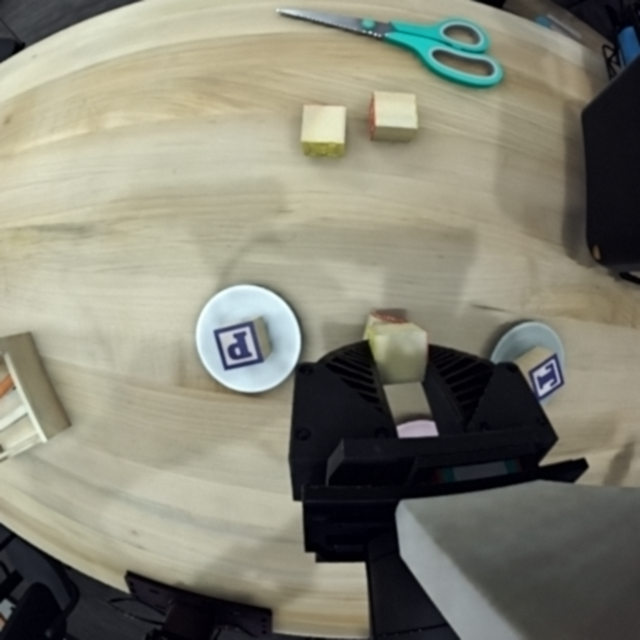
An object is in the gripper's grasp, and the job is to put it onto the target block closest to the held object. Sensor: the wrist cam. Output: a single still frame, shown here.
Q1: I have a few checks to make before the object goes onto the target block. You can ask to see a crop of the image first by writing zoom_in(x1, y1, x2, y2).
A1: zoom_in(340, 280, 450, 390)
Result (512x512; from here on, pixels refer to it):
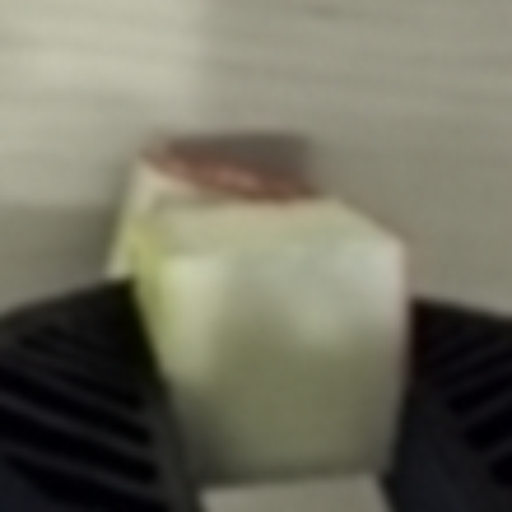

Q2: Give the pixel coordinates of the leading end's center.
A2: (237, 310)

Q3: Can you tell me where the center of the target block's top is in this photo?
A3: (232, 295)

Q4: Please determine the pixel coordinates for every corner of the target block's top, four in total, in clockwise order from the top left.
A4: (158, 168), (355, 214), (301, 417), (107, 376)

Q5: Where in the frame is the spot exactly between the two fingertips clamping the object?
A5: (256, 285)

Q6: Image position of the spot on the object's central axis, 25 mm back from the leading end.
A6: (281, 360)

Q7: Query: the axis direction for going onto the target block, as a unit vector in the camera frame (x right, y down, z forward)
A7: [0.04, -0.13, 0.99]

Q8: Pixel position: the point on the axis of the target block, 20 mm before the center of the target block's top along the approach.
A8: (257, 326)

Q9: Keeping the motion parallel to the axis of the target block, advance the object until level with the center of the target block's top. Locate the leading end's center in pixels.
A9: (227, 297)

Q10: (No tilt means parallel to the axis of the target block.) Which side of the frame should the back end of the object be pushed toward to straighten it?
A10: Left

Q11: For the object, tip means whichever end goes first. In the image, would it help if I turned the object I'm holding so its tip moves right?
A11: Yes

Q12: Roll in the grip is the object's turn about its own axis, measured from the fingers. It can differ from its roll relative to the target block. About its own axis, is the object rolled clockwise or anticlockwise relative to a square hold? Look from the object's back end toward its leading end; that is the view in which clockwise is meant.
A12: Anticlockwise

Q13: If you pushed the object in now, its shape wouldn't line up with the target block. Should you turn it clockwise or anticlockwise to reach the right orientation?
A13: Turn it clockwise.

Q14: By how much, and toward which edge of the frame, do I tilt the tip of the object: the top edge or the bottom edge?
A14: 2° toward the bottom edge

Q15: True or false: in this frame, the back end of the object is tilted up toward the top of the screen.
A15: False
